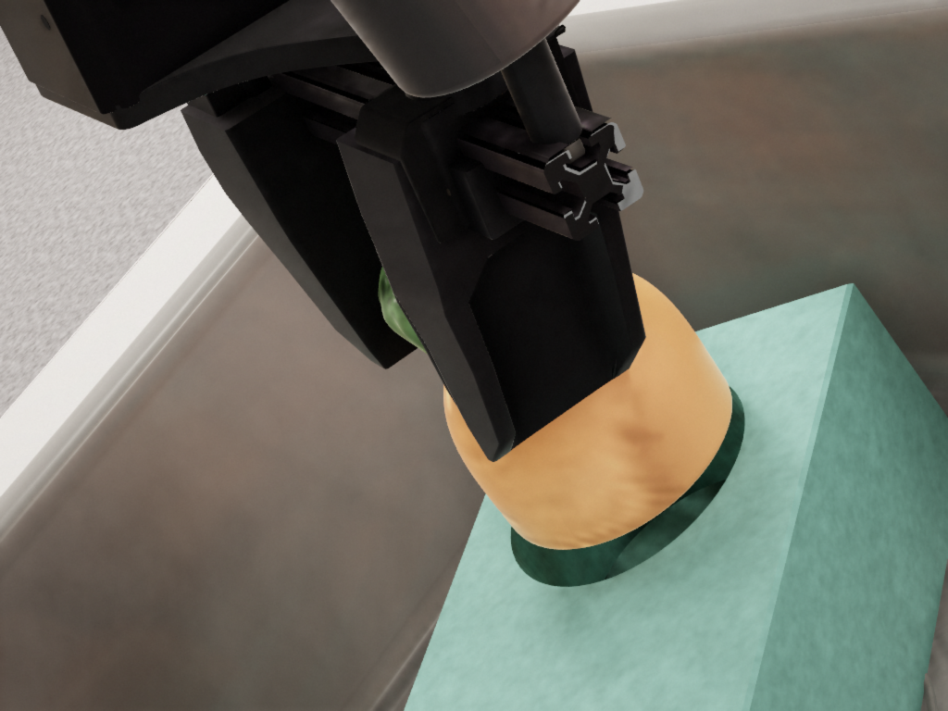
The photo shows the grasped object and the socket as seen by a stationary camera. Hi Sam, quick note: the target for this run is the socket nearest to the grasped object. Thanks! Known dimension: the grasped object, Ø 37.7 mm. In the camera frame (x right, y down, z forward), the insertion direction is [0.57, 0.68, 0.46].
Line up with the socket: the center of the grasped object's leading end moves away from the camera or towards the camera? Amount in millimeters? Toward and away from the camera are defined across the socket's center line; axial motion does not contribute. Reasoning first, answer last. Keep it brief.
Bottom at (617, 454), socket at (624, 478)
Gap along the axis ≈ 4.8 mm
Pushed straight in, it lands at (635, 477)
Its miss has a component of 6.0 px towards the camera
Scale that way ≈ 3.71 px/mm
Offset = 6.0 / 3.71 = 1.6 mm
Final answer: 1.6 mm away
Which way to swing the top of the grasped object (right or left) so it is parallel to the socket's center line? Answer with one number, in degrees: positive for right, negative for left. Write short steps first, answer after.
Bottom at (617, 454)
10 mm back along its center line: (583, 406)
If it were straight, that would be at (579, 408)
The difference has a component of 4.4 px right
At about 7.08 px/mm, that's 4.4 / 7.08 = 0.6 mm
Its top leans asin(0.6 / 10) = 3° that way, so its bottom points left
Final answer: -3
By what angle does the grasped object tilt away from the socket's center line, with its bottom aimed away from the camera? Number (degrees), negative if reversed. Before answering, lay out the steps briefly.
Bottom at (617, 454)
10 mm back along its center line: (583, 406)
If it were straight, that would be at (579, 408)
The difference has a component of 0.8 px towards the camera
At about 3.56 px/mm, that's 0.8 / 3.56 = 0.2 mm
Its top leans asin(0.2 / 10) = 1° that way, so its bottom points away from the camera
Final answer: 1
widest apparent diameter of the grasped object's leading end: 259 px
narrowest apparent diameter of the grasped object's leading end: 143 px
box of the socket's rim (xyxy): [510, 375, 744, 586]
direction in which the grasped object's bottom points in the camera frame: [0.51, 0.71, 0.48]
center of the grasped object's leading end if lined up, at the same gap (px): (606, 456)
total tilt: 4°
